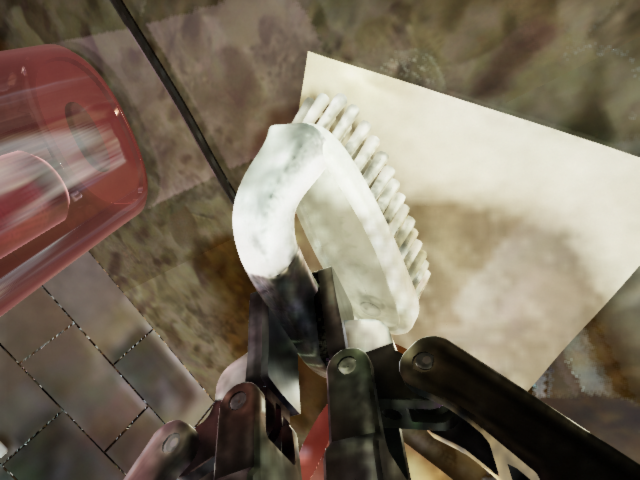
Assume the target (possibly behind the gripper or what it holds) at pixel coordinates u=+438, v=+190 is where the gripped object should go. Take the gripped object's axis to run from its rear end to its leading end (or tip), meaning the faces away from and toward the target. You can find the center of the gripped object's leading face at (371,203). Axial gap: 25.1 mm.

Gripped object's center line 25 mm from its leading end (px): (342,245)
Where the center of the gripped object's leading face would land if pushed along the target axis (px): (390,179)
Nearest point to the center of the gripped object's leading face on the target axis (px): (423,216)
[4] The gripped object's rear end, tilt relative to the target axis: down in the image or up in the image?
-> Down
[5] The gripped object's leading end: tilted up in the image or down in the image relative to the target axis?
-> Up
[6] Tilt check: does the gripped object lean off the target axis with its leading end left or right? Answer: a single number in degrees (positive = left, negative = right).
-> -5
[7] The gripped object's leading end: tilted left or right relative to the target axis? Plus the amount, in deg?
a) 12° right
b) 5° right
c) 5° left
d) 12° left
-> b
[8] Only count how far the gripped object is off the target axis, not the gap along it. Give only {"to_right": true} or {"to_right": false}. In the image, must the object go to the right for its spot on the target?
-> {"to_right": true}
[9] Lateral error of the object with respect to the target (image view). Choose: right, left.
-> Left
